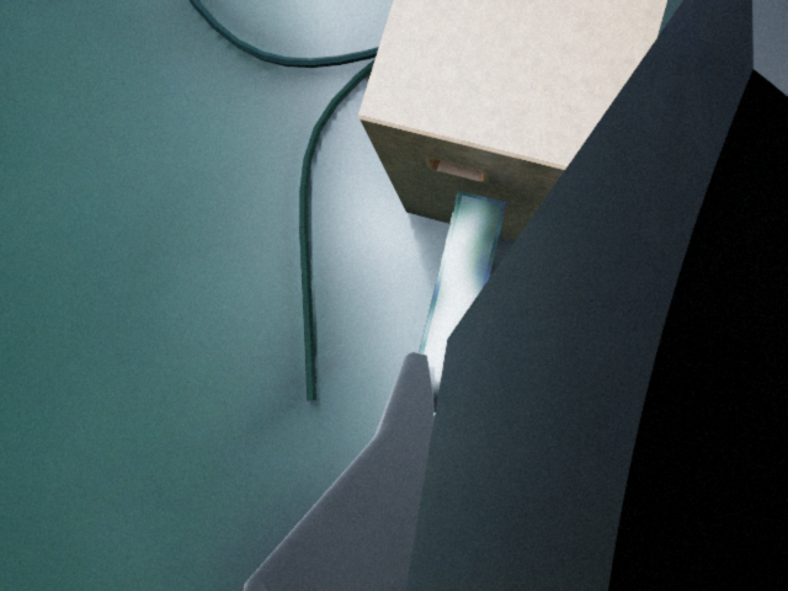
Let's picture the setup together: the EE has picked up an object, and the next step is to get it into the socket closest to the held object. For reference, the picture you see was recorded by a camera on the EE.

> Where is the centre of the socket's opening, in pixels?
(456, 170)
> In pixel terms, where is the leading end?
(481, 198)
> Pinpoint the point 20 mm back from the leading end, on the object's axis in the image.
(450, 301)
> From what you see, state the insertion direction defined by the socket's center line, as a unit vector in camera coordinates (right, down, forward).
[0.28, -0.95, 0.10]
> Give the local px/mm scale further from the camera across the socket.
1.3
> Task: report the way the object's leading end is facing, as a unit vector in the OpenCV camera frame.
[0.29, -0.95, 0.09]
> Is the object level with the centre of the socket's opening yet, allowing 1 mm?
no
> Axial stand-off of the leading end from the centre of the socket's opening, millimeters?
4.2 mm
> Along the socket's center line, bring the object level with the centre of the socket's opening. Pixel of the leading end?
(488, 176)
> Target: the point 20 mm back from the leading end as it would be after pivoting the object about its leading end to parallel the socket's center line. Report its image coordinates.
(451, 301)
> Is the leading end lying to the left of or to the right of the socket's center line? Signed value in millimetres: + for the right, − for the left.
5.9
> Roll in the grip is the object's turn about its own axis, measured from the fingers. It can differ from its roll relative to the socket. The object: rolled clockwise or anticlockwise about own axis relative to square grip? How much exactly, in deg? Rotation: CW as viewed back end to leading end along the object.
7° anticlockwise
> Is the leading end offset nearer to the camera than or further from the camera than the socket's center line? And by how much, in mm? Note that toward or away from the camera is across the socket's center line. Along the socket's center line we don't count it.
1.6 mm nearer
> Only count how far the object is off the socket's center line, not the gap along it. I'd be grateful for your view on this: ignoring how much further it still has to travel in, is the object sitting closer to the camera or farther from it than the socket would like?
closer
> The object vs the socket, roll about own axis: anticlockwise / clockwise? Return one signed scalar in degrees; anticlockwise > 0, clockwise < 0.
-8
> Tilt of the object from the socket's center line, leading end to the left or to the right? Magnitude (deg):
0°
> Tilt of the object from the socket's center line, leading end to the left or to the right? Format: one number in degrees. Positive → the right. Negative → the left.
0
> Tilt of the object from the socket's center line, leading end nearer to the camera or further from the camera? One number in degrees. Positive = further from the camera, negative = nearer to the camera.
0
